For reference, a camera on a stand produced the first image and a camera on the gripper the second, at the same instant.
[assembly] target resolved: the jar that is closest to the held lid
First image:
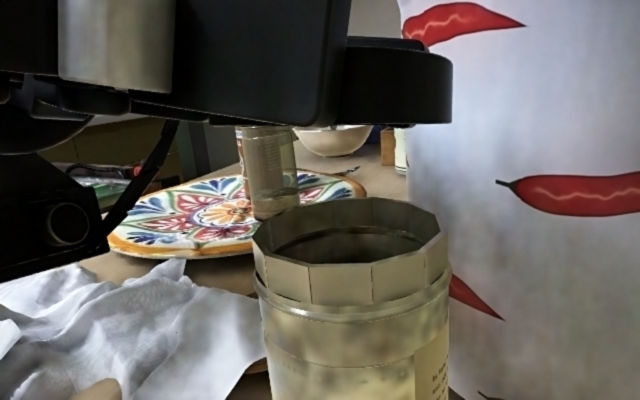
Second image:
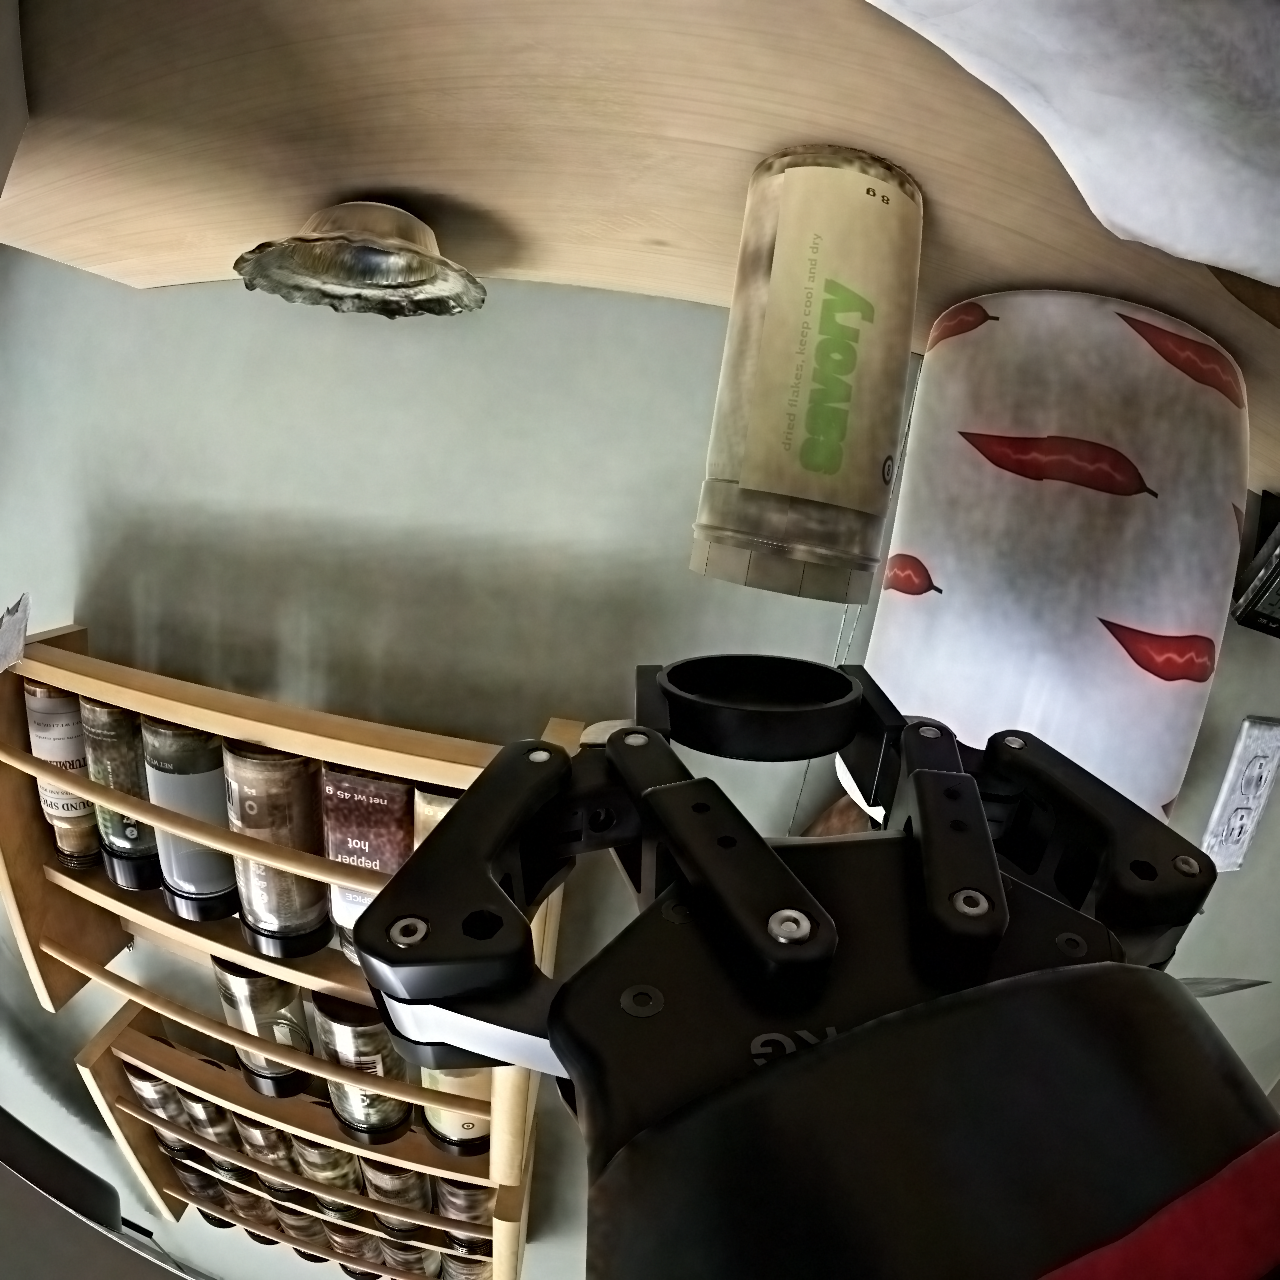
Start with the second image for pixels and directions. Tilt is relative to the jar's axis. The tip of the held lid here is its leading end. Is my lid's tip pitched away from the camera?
No.
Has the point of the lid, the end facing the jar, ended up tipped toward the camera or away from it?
Toward the camera
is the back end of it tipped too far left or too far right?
right
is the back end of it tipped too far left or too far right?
right
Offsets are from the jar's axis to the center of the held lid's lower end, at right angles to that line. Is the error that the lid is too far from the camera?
No
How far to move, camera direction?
2.4 mm away from the camera.
